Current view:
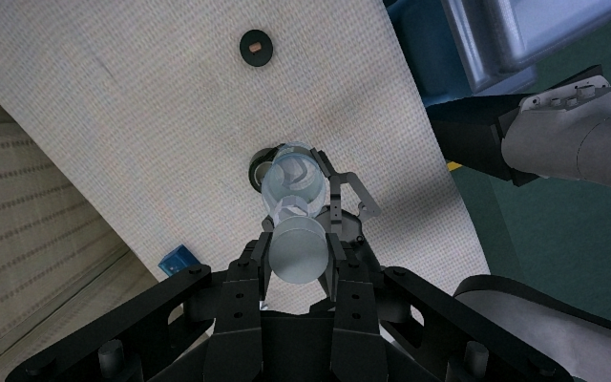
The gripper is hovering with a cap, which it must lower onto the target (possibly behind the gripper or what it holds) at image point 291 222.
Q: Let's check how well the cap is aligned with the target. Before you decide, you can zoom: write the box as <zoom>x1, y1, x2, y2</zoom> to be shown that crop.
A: <zoom>240, 160, 340, 260</zoom>
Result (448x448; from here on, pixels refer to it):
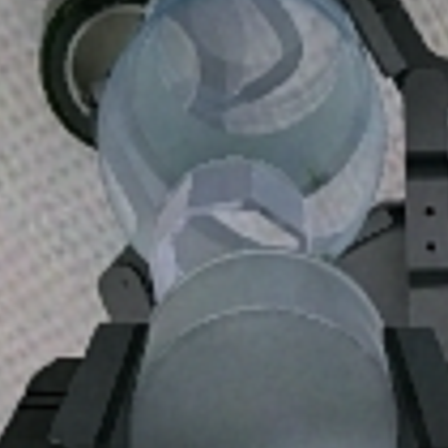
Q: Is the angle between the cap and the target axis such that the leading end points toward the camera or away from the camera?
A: away
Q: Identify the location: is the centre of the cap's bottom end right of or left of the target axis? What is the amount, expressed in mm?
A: right, 5.4 mm
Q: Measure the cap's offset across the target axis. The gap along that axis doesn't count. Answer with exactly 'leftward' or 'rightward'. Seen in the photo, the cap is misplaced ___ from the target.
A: rightward
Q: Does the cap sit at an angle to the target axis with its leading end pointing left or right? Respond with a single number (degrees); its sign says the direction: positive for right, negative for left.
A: 0
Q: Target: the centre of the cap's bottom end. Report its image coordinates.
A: (265, 367)
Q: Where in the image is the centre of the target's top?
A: (232, 277)
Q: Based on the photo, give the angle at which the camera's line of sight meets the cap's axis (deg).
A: 22 degrees
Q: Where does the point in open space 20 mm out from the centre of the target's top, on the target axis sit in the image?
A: (227, 338)
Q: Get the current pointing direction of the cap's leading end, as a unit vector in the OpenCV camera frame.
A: [-0.02, -0.19, 0.98]
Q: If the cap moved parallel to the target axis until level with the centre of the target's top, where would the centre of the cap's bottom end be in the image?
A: (266, 277)
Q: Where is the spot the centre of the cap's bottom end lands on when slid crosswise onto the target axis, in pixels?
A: (225, 367)
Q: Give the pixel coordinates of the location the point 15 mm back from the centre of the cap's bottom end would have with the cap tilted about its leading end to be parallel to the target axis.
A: (264, 428)
